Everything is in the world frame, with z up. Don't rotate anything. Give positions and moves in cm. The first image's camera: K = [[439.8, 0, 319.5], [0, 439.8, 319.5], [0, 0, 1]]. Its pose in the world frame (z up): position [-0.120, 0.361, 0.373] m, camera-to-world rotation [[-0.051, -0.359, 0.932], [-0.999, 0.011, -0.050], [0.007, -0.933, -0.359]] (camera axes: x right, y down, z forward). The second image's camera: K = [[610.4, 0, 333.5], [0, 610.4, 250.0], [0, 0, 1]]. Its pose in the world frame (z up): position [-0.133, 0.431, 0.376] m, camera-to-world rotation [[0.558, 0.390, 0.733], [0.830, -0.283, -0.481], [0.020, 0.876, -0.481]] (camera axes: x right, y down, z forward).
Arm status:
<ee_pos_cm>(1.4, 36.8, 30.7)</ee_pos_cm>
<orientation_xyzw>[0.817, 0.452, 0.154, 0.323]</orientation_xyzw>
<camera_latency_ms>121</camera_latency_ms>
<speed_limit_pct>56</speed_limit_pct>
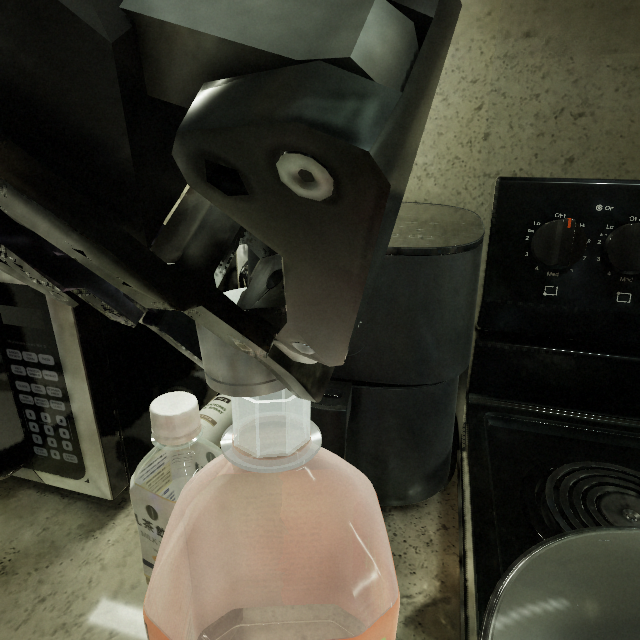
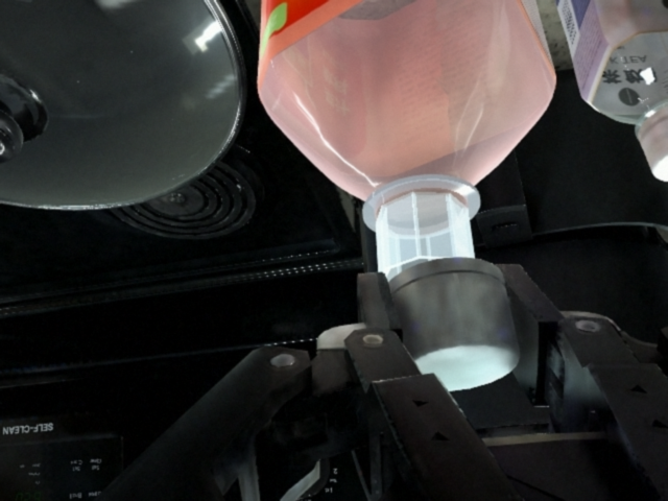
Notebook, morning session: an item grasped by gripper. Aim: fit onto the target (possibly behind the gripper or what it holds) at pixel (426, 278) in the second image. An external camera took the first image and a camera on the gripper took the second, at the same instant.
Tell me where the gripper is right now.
(1.4, 36.8, 30.7)

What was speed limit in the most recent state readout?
56%

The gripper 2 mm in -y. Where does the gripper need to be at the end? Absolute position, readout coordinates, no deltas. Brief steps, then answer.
Now at (1.4, 36.8, 30.7)
Move by (0.0, -0.2, 0.0)
x: 1.4 + 0.0 = 1.4
y: 36.8 - 0.2 = 36.6
z: 30.7 + 0.0 = 30.7
=> (1.4, 36.6, 30.7)

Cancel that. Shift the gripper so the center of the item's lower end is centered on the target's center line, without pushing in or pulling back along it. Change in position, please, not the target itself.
(0.0, -0.4, 0.0)
